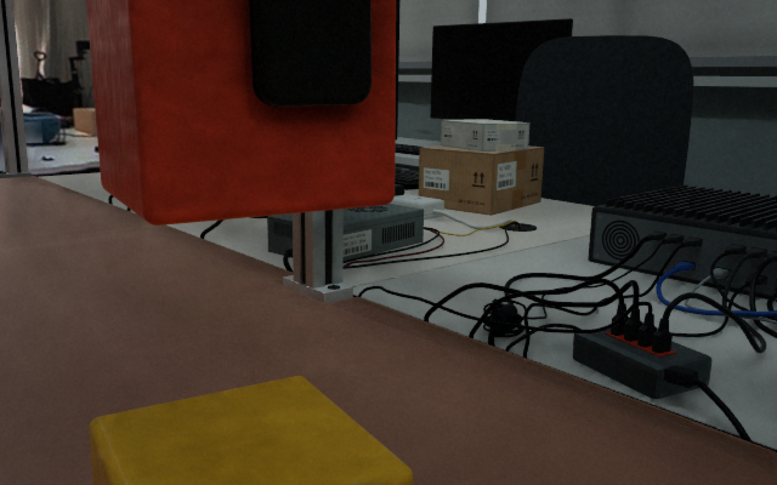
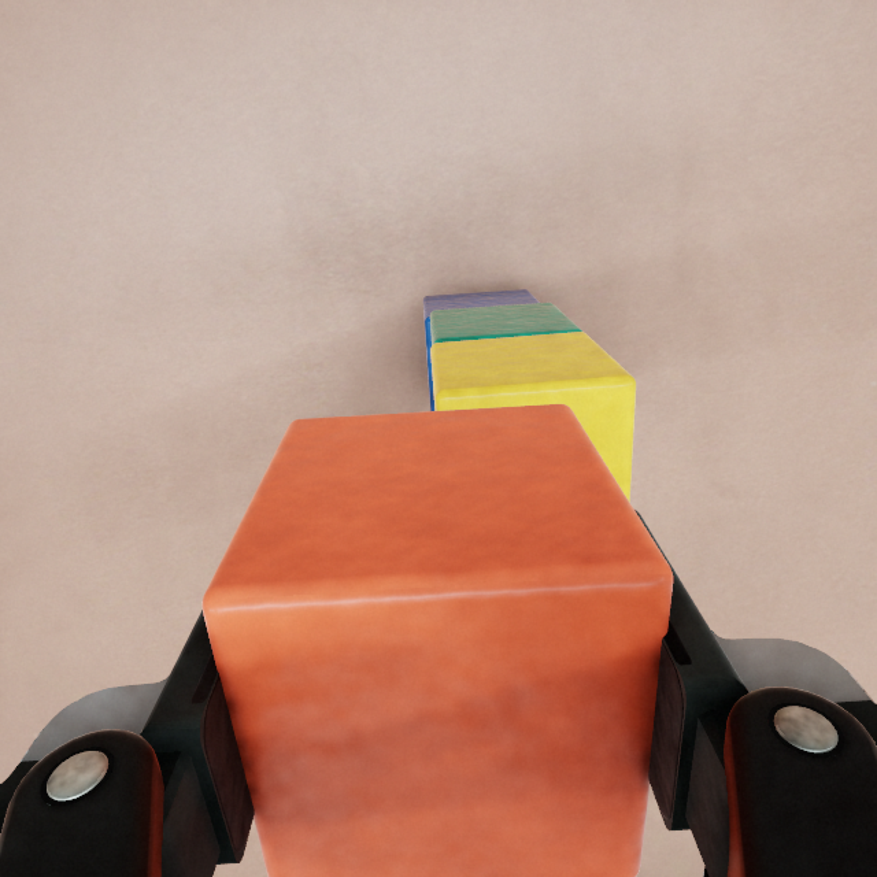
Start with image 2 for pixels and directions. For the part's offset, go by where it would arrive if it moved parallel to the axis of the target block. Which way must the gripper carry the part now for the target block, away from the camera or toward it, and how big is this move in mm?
Away from the camera, 15.6 mm.
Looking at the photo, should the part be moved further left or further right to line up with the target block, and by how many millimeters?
Further right, 24.7 mm
